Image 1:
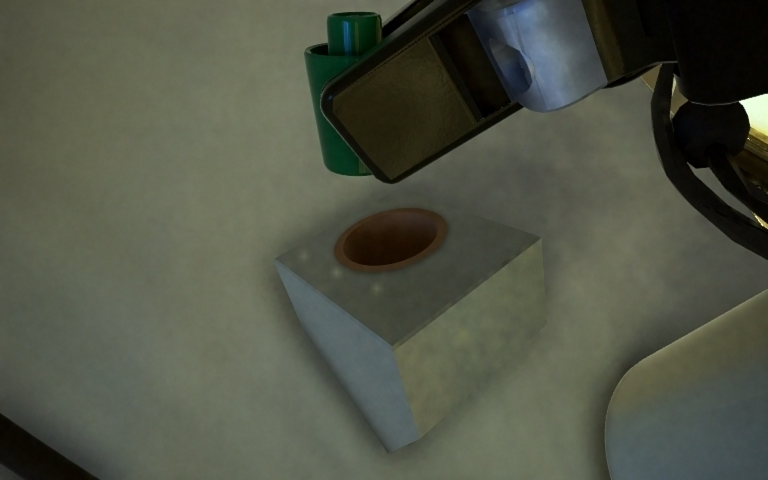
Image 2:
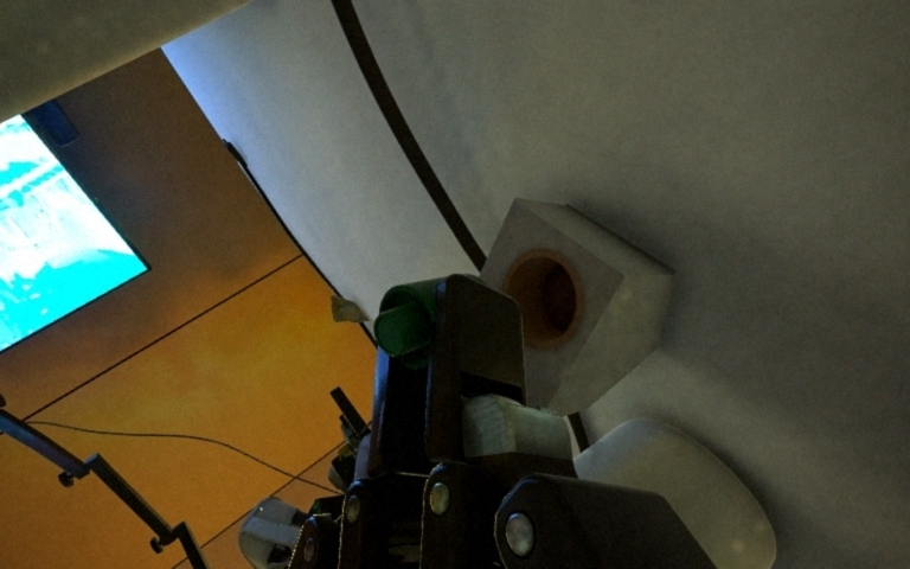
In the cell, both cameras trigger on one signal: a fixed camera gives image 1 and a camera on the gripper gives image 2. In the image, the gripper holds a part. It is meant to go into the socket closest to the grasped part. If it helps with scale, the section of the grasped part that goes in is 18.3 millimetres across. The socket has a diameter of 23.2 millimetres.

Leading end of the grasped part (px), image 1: (361, 161)
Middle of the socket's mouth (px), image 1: (389, 236)
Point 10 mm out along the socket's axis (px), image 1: (379, 200)
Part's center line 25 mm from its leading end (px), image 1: (354, 30)
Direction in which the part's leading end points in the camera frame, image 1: [0.02, 0.86, 0.51]
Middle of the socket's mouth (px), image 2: (539, 299)
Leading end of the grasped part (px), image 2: (471, 303)
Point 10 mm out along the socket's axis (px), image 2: (515, 300)
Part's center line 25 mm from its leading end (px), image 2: (396, 331)
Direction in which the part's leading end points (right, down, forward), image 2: [0.66, -0.21, 0.72]
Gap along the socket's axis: 22 mm
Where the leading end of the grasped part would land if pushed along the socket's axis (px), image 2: (526, 300)
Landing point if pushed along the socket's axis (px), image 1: (385, 247)
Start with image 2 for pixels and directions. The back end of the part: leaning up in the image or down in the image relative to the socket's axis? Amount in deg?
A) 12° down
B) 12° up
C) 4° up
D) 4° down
A
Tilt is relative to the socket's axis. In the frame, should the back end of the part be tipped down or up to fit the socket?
up
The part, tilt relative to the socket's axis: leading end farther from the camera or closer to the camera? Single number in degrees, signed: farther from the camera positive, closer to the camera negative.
3
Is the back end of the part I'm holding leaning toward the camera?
Yes.
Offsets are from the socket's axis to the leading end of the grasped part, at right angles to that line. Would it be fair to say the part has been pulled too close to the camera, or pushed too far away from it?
pushed
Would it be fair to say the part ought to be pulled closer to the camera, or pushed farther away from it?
pulled
